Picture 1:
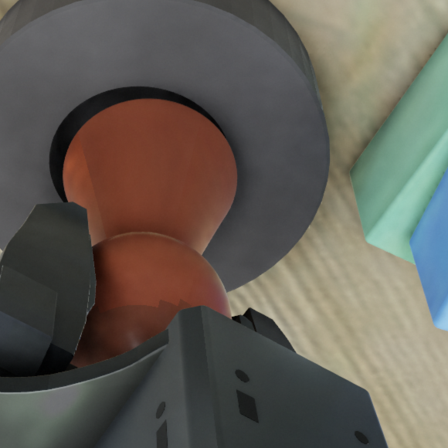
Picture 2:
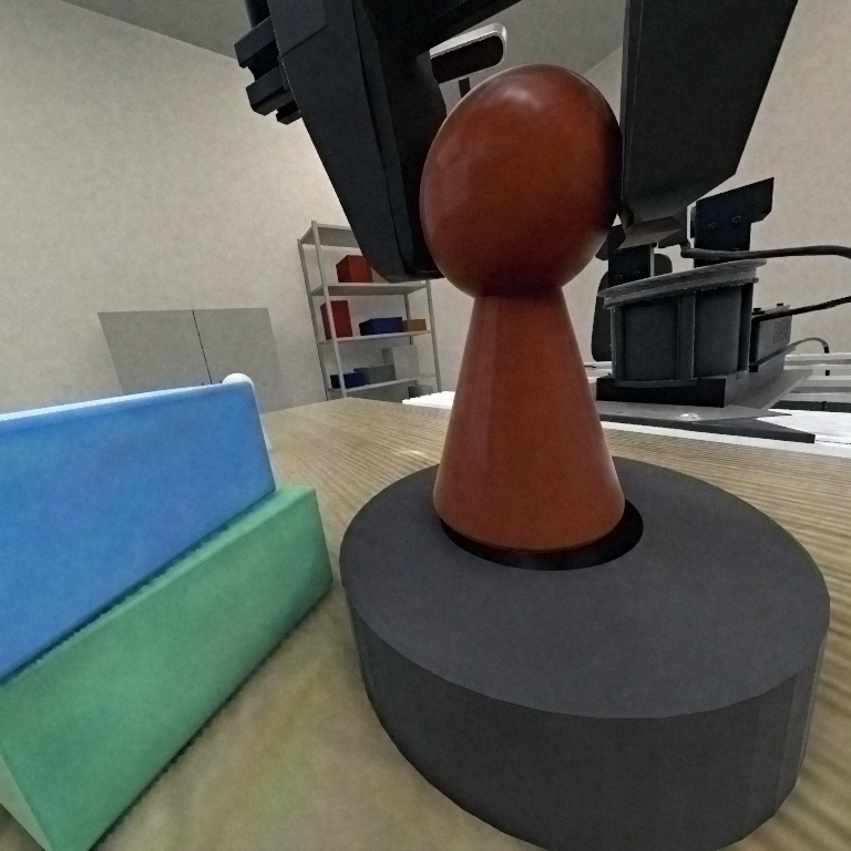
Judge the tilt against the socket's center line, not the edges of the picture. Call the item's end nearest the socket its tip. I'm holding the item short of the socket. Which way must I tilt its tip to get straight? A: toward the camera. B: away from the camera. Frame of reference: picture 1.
A

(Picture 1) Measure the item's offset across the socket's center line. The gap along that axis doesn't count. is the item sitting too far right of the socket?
yes
